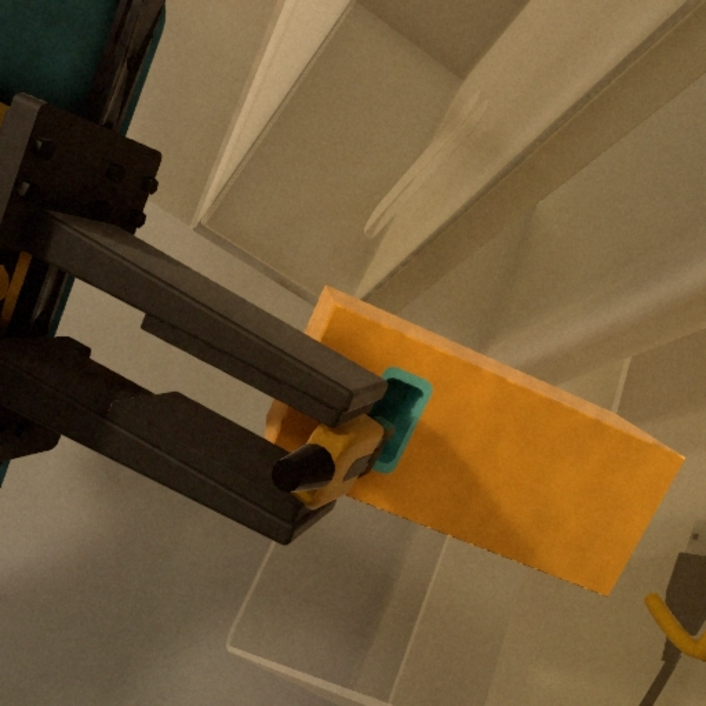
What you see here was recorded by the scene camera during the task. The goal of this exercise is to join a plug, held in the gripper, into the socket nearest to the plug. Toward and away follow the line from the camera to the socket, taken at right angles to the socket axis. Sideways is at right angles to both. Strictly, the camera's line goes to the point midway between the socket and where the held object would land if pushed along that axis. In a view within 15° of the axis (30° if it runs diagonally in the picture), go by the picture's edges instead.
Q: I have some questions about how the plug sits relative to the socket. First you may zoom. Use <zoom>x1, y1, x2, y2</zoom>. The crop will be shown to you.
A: <zoom>230, 260, 620, 650</zoom>
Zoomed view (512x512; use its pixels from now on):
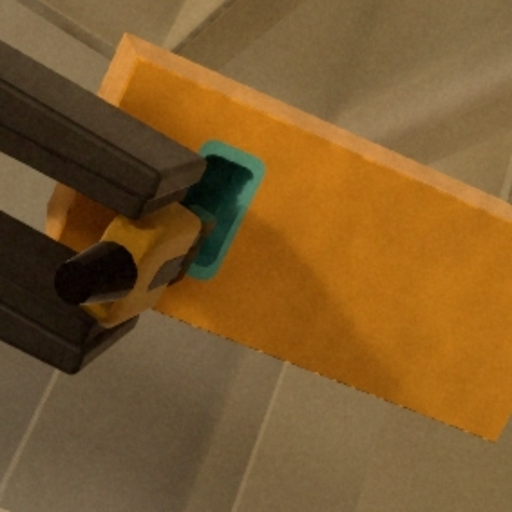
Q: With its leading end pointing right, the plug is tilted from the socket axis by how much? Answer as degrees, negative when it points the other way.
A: +21
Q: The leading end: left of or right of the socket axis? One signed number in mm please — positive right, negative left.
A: -4.9
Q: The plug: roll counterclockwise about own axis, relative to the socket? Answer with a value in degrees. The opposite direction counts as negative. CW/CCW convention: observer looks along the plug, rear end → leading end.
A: -6
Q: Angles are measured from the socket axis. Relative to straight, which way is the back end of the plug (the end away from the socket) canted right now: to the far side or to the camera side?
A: Camera side
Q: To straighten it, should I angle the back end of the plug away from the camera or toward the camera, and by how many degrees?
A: Away from the camera, 23 degrees
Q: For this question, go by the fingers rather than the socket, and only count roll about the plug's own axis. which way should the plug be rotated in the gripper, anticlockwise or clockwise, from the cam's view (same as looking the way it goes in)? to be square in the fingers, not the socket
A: anticlockwise
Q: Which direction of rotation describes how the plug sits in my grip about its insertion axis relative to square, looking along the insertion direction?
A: Clockwise
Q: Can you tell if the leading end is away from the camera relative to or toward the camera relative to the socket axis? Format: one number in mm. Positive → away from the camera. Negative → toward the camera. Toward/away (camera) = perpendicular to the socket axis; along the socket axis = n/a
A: +2.3
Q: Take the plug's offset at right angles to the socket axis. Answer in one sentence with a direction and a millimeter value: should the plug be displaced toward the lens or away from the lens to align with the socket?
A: It should be displaced 2.3 mm toward the lens.
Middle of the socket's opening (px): (208, 211)
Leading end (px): (188, 242)
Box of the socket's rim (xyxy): [159, 150, 258, 270]
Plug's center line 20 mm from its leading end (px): (138, 260)
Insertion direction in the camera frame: [-0.10, -0.21, 0.97]
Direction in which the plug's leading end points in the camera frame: [0.38, 0.00, 0.93]
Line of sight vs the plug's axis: 22°
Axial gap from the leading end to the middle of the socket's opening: 3.1 mm
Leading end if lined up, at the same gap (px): (211, 217)
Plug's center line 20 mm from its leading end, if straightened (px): (207, 293)
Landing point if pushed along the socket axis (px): (186, 236)
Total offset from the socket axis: 5.4 mm
